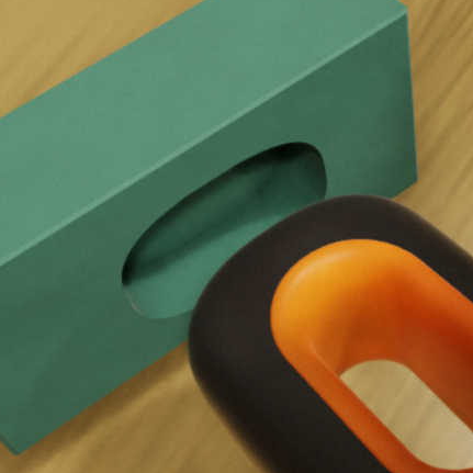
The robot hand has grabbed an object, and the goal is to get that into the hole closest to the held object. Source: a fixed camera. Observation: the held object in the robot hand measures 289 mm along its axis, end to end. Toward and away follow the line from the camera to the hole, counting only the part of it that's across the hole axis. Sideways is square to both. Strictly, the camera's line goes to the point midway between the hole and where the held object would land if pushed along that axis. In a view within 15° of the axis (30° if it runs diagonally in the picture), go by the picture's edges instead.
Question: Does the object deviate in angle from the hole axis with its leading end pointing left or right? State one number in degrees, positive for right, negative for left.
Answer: -1
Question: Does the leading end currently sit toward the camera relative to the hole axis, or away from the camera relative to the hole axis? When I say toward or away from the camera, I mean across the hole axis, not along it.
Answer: Toward
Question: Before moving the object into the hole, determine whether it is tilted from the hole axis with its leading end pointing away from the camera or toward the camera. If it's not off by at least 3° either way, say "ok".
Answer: ok
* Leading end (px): (271, 259)
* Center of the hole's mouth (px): (229, 231)
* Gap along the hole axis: 16.2 mm
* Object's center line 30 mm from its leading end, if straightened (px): (412, 417)
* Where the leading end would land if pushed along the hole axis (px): (210, 190)
